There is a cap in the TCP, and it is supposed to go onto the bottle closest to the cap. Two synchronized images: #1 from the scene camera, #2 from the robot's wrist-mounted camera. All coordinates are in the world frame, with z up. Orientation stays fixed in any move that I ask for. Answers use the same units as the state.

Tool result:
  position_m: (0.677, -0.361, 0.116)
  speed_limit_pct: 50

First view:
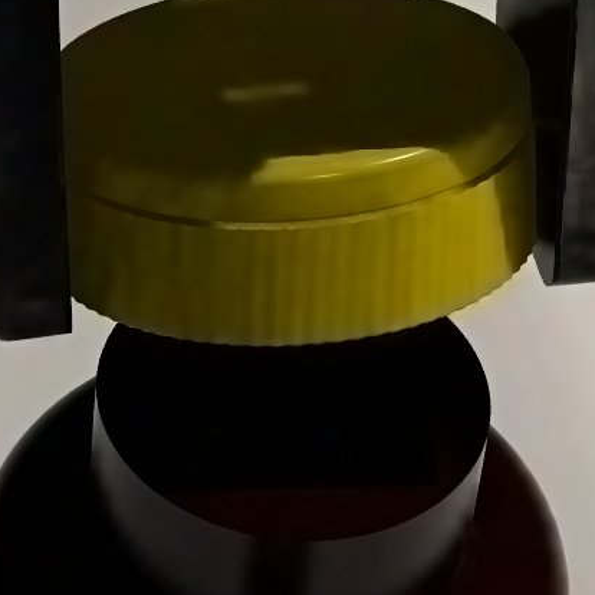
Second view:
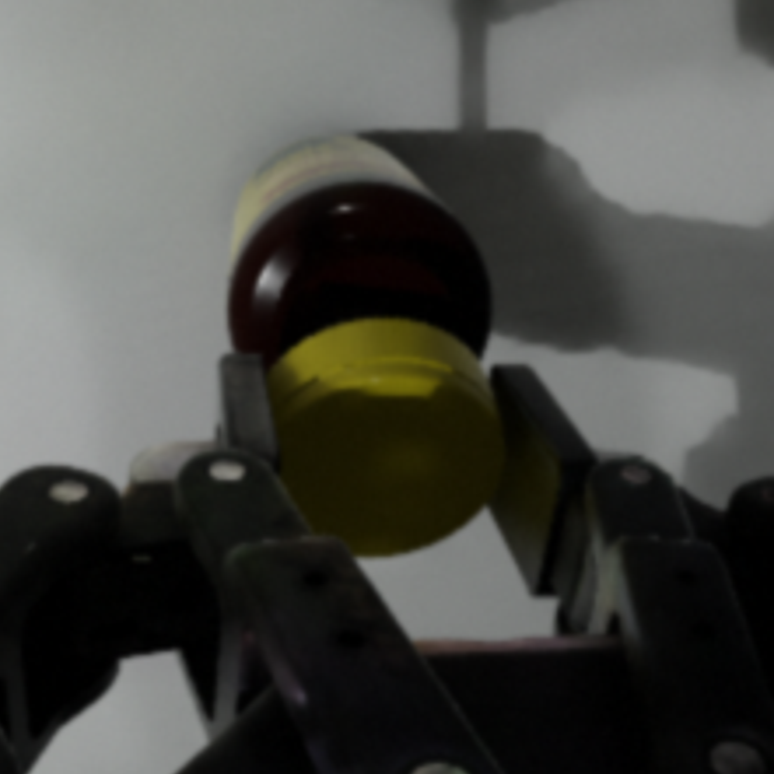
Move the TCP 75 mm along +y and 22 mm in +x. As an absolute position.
(0.699, -0.286, 0.116)
